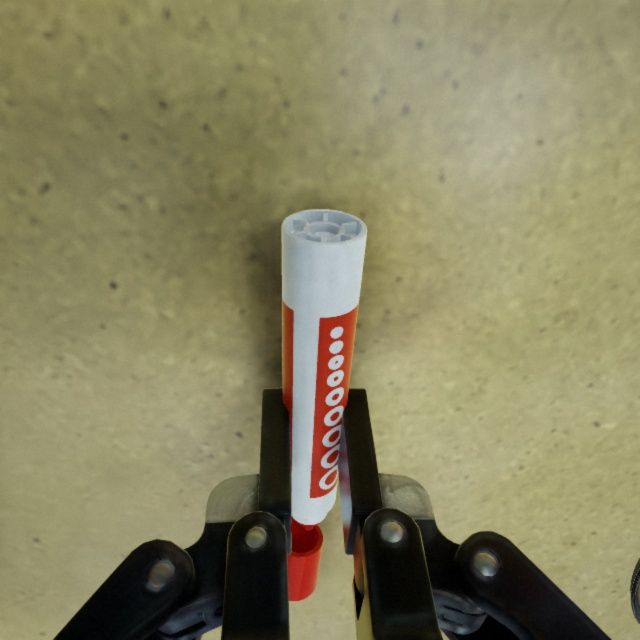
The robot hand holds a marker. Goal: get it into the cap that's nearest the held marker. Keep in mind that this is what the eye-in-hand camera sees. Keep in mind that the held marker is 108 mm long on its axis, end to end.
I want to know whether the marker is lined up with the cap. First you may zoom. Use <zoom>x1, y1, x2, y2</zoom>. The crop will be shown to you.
<zoom>230, 440, 410, 620</zoom>
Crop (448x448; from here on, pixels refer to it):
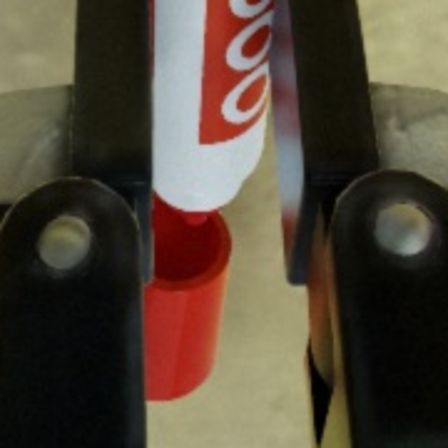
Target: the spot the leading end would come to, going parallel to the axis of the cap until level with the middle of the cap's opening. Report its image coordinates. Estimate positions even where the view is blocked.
[186, 256]
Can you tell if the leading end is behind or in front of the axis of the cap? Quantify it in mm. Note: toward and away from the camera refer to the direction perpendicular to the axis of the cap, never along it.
2.5 mm in front
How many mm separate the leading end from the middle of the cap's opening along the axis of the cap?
8.6 mm
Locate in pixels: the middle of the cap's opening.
[173, 238]
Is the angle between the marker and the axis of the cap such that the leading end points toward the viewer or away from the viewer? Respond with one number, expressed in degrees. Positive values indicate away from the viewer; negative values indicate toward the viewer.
6
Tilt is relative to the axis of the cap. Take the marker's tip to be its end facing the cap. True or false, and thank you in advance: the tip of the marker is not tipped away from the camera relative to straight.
False
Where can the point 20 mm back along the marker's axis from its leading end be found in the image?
[199, 119]
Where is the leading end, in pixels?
[194, 214]
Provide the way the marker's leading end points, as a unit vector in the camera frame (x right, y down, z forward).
[-0.05, 0.82, 0.57]
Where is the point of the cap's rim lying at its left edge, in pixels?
[125, 229]
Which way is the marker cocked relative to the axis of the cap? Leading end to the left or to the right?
Right
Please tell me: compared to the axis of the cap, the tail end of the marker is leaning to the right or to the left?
Left
